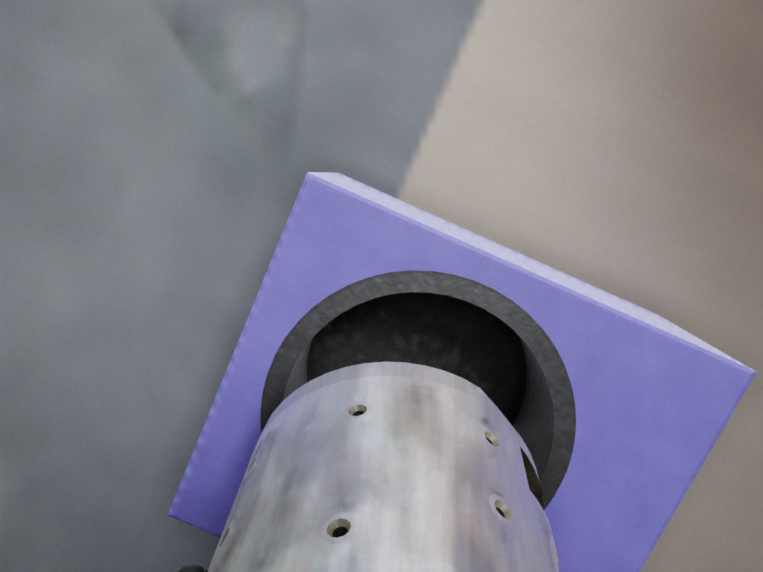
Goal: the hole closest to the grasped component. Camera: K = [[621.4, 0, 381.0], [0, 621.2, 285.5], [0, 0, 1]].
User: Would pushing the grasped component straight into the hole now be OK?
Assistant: Not yet. Swing the grasped component's rear end 14 degrees to the near side, pivoting on its leading end. Move the grasped component 4.2 mm right and 8.5 mm to the near side. Then push it straight in.
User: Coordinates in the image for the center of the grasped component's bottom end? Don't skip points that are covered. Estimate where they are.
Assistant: [392, 483]
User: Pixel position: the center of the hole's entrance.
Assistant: [416, 425]
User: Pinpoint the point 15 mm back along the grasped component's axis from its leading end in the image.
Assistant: [388, 544]
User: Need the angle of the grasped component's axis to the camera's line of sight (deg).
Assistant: 42 degrees
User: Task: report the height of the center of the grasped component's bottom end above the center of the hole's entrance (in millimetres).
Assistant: 7.9 mm
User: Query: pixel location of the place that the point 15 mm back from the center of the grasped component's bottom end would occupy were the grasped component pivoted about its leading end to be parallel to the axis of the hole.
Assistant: [389, 526]
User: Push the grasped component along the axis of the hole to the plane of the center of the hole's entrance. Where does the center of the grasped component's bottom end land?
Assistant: [394, 464]
